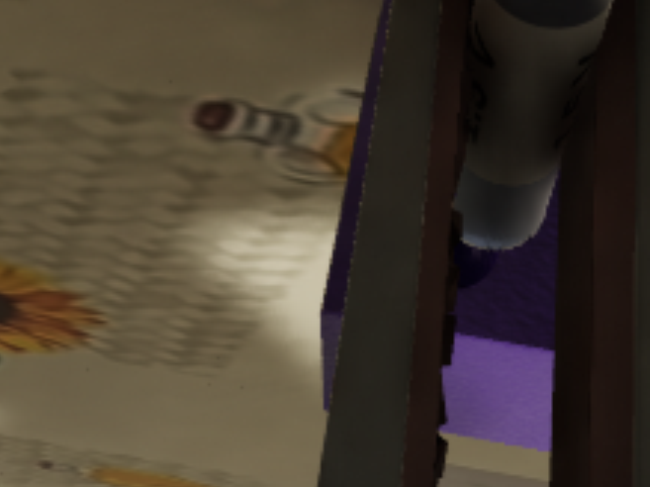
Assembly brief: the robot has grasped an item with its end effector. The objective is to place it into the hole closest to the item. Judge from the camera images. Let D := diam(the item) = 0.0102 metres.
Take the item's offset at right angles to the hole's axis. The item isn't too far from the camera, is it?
No, it isn't.
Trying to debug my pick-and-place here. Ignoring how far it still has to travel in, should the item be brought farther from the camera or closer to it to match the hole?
Farther
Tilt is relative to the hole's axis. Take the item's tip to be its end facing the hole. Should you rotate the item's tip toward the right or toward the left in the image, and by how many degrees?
Toward the right, 2°
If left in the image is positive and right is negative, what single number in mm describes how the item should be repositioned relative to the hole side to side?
+3 mm
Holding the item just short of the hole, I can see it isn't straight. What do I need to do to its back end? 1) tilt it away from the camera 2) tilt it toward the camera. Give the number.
2
